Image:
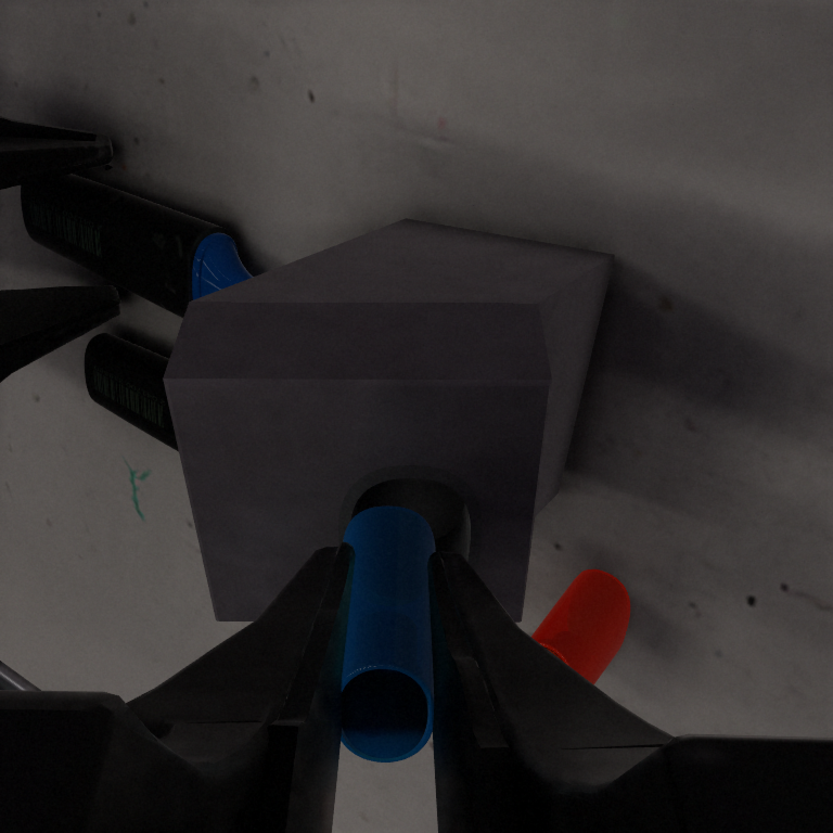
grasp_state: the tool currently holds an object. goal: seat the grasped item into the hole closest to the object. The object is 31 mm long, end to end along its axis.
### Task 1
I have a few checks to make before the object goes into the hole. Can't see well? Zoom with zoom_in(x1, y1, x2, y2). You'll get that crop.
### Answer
zoom_in(150, 343, 640, 833)
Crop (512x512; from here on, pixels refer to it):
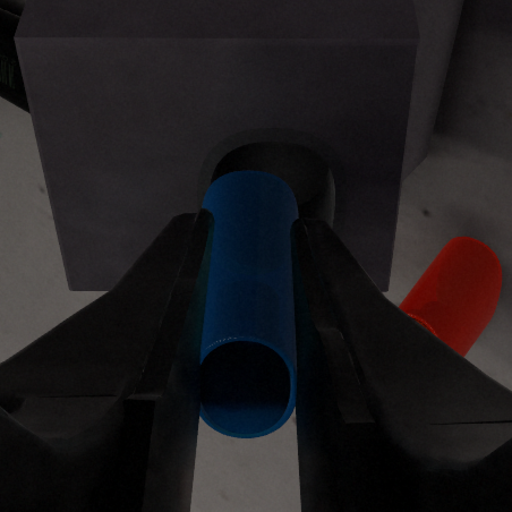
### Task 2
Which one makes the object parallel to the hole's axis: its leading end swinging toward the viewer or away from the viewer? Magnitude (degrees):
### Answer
0°
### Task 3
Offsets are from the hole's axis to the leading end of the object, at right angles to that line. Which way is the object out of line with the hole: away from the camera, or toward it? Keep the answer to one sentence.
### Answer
It is out of line toward the camera.
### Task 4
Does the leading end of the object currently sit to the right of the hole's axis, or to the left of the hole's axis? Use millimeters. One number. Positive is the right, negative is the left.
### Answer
-3.7
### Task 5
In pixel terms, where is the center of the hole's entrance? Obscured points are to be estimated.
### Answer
(272, 208)
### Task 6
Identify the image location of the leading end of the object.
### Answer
(250, 226)
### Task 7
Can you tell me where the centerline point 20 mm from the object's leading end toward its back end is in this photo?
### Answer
(246, 327)
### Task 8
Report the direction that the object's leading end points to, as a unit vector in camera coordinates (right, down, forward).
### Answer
[0.00, -0.64, 0.77]
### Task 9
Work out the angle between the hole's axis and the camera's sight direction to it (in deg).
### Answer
48
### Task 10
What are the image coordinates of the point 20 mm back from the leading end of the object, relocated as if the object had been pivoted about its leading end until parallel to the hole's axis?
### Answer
(247, 328)
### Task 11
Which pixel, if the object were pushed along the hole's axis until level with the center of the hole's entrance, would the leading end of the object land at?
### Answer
(251, 193)
